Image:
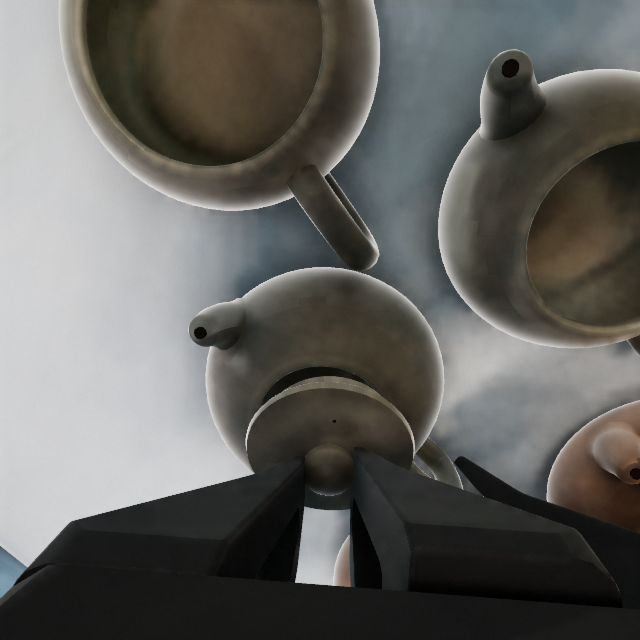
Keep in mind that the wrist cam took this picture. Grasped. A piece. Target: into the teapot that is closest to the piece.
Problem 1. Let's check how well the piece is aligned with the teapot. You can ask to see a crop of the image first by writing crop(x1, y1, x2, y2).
crop(220, 230, 470, 480)
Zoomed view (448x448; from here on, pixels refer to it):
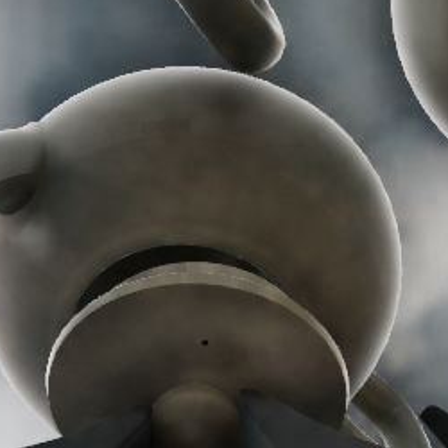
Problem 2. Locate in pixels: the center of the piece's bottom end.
[198, 352]
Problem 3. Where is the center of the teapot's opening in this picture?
[183, 349]
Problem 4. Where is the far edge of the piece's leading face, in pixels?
[193, 434]
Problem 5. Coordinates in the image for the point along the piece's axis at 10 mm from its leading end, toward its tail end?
[195, 399]
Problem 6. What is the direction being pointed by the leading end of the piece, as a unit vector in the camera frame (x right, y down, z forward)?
[0.05, -0.49, 0.87]
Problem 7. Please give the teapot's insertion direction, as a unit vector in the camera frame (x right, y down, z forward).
[0.04, -0.39, 0.92]
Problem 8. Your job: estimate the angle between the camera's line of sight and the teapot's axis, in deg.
35
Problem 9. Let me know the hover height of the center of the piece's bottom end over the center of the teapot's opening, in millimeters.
8.3
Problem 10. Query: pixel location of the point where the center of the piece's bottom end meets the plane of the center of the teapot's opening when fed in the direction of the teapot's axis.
[199, 322]
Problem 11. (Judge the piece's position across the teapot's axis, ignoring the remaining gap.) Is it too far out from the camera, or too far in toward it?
Too far in toward the camera, 5.5 mm.
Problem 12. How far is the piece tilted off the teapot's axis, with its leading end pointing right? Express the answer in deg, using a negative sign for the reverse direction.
0
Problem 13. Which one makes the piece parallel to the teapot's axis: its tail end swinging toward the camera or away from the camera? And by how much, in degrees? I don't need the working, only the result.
7 degrees toward
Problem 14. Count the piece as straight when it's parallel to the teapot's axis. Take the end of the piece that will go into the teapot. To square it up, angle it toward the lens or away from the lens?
Away from the lens
